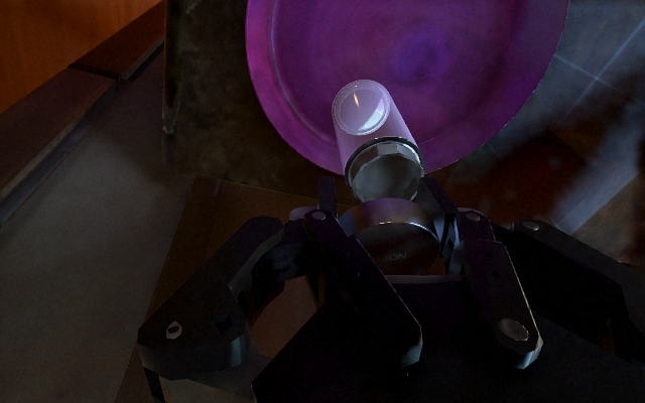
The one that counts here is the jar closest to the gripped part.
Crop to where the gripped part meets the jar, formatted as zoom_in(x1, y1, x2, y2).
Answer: zoom_in(280, 110, 470, 300)
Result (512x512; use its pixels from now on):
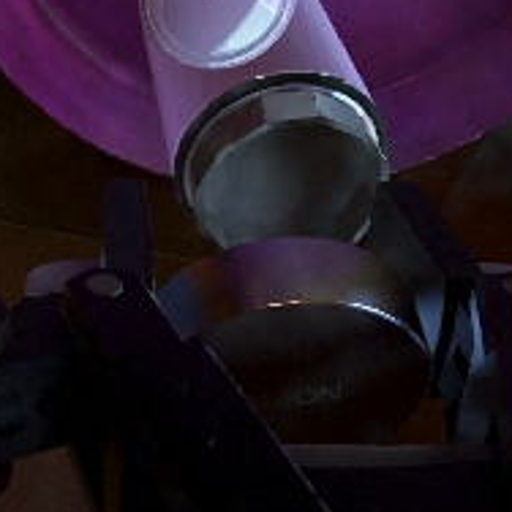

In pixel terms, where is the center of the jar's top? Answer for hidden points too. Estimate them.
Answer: (292, 199)

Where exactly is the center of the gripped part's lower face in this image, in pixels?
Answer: (275, 331)

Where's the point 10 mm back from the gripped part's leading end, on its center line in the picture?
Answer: (284, 382)

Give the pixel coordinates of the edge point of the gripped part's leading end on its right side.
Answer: (413, 300)

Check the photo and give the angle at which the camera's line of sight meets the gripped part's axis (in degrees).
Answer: 52°

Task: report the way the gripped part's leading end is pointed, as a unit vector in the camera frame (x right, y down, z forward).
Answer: [-0.02, -0.71, 0.70]

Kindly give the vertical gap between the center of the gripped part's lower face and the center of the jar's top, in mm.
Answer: 36 mm

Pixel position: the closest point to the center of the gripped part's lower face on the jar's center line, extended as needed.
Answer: (340, 334)

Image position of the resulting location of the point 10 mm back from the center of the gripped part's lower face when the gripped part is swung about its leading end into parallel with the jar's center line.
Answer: (288, 379)

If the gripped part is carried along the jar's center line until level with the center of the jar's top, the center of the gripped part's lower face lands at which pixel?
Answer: (236, 195)

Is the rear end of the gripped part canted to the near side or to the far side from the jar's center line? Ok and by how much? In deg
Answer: far side, 4°

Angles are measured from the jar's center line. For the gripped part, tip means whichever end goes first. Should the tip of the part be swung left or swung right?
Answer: It should be swung left.

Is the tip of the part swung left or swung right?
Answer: It's swung right.

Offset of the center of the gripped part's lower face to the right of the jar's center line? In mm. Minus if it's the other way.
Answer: -10

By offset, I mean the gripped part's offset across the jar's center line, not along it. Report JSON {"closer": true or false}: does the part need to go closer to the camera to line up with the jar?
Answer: {"closer": false}

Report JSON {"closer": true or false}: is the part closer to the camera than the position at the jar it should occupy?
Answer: {"closer": true}

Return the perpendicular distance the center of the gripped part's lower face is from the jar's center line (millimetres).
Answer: 11 mm
